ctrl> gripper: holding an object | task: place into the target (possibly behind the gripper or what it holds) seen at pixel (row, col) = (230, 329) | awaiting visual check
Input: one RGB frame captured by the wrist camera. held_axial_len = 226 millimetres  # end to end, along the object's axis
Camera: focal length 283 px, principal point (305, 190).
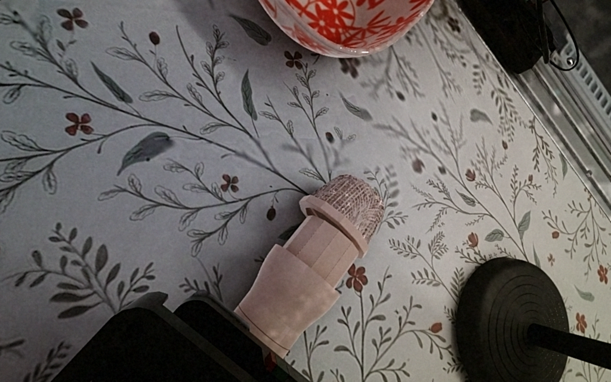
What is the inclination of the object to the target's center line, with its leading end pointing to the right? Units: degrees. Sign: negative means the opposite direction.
-3.6
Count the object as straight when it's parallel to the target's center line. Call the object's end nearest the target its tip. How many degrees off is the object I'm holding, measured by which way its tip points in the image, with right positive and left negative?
-3.6°
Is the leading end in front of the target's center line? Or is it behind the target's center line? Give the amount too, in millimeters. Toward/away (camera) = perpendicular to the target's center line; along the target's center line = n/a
Can't tell exactly from this view: probably between 11.0 mm in front and 1.0 mm behind. I'd look again from closer, or from another side.
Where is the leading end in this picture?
(332, 235)
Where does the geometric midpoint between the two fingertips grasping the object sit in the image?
(233, 357)
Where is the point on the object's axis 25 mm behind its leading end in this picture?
(306, 270)
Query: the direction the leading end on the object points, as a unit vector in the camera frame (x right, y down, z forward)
[0.62, -0.73, 0.29]
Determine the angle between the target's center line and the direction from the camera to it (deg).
76.4°
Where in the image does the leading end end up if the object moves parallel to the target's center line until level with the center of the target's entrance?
(335, 232)
